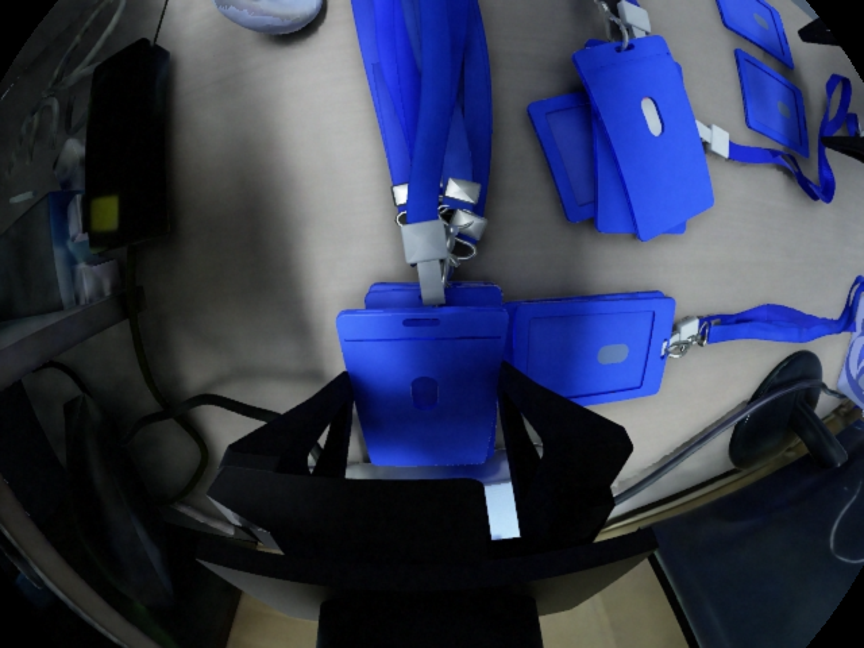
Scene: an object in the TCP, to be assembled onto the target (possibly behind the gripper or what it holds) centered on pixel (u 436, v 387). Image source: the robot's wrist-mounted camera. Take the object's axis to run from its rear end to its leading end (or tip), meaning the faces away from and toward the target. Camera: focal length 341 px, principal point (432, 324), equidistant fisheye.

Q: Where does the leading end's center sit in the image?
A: (425, 401)
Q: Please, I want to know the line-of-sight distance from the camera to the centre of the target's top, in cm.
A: 18.7 cm
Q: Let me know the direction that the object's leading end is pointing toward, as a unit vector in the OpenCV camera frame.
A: [-0.01, -0.58, 0.82]
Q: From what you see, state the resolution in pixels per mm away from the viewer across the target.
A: 1.6
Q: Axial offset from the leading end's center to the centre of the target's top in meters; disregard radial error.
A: 0.019 m
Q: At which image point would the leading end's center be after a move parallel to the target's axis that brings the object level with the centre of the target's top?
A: (425, 383)
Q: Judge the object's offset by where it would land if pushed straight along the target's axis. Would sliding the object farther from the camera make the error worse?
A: No
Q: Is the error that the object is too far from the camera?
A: No
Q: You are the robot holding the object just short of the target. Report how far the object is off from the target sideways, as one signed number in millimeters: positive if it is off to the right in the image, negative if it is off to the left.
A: -6 mm
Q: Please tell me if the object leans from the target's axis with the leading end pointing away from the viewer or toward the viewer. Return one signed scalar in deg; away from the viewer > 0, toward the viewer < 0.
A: -17
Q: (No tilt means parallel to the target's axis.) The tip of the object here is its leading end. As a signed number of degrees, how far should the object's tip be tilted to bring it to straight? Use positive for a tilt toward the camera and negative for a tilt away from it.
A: -17°
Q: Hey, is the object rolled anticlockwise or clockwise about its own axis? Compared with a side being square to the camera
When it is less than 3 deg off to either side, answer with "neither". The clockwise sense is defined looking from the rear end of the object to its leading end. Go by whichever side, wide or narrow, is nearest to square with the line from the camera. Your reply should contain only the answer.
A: neither
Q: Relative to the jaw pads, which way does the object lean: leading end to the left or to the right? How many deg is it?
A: Unclear from this view: probably between 17 deg left and 18 deg right. A closer look or another angle would help.
